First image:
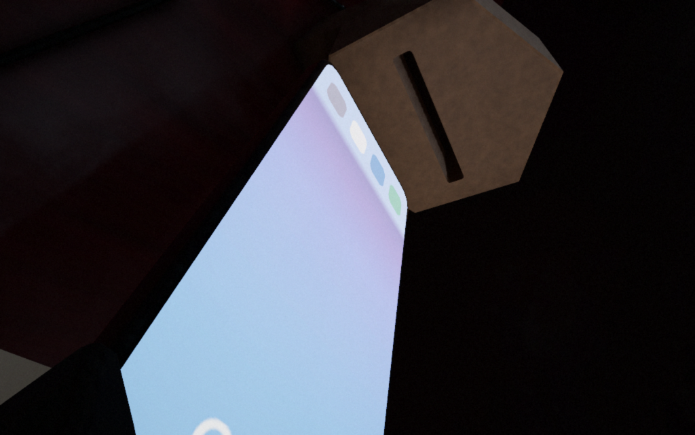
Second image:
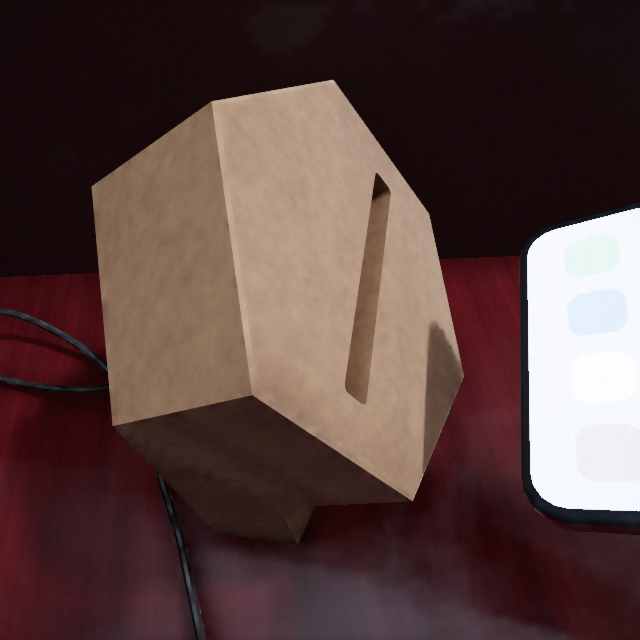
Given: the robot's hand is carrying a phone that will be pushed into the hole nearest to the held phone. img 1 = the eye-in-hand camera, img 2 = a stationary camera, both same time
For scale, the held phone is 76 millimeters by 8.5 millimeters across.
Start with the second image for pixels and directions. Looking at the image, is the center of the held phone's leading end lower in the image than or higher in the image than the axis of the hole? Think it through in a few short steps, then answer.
Leading end at (523, 361), hole at (371, 273)
Gap along the axis ≈ 31.9 mm
Pushed straight in, it lands at (407, 384)
Its miss has a component of 116.3 px down in the image
Scale that way ≈ 3.63 px/mm
Offset = 116.3 / 3.63 = 32.0 mm
Answer: lower

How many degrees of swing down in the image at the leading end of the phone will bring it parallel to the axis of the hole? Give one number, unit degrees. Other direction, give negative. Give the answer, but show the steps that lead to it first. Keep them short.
Leading end at (523, 361)
20 mm back along its center line: (616, 350)
If it were straight, that would be at (615, 344)
The difference has a component of 6.3 px down in the image
At about 4.59 px/mm, that's 6.3 / 4.59 = 1.4 mm
Its tail end leans asin(1.4 / 20) = 4° that way, so its leading end points up in the image
Answer: 4

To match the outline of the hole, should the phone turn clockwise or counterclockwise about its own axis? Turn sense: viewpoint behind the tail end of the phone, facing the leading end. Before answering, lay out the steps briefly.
Across its leading end, its midline runs from (522, 253) to (524, 503)
Matched to the hole, that would run from (523, 255) to (523, 502)
So it's rolled about 2° counterclockwise
Answer: clockwise

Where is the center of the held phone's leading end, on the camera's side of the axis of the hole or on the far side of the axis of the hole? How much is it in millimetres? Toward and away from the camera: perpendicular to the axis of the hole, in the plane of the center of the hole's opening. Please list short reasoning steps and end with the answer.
The second image: leading end at (523, 361), hole at (371, 273)
The first image: leading end at (365, 137), hole at (431, 124)
Let g be the gap along the axis, d the offset away from the second image's camera, and s the offset downward in the second image
s ≈ 32.0 mm
In the second image it looks 27.9 mm out along the axis: 0.89 g + 0.46 d - 0.06 s = 27.9
In the first image it looks -28.3 mm across the axis (right is positive): -0.55 d - 0.83 s = -28.3
Solving: g = 31.9 mm, d = 3.2 mm
Answer: far side, 3.2 mm

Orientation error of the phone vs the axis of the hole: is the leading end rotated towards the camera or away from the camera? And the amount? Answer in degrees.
away, 1 degree

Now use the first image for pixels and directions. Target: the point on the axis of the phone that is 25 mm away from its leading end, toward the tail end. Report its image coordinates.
(356, 168)

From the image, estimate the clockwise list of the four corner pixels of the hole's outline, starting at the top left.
(391, 58), (411, 49), (464, 178), (448, 183)

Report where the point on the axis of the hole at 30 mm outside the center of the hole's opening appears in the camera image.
(434, 157)

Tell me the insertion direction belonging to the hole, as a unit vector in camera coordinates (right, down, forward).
[0.13, -0.67, 0.73]

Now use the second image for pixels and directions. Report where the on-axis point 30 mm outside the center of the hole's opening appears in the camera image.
(476, 237)

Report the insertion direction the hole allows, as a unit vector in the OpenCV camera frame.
[-0.79, 0.24, 0.56]

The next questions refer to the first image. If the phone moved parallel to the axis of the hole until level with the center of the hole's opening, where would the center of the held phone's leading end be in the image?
(371, 104)

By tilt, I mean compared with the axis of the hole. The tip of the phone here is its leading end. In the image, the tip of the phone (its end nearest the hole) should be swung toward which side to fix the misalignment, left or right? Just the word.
left

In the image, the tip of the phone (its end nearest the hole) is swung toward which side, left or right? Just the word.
right
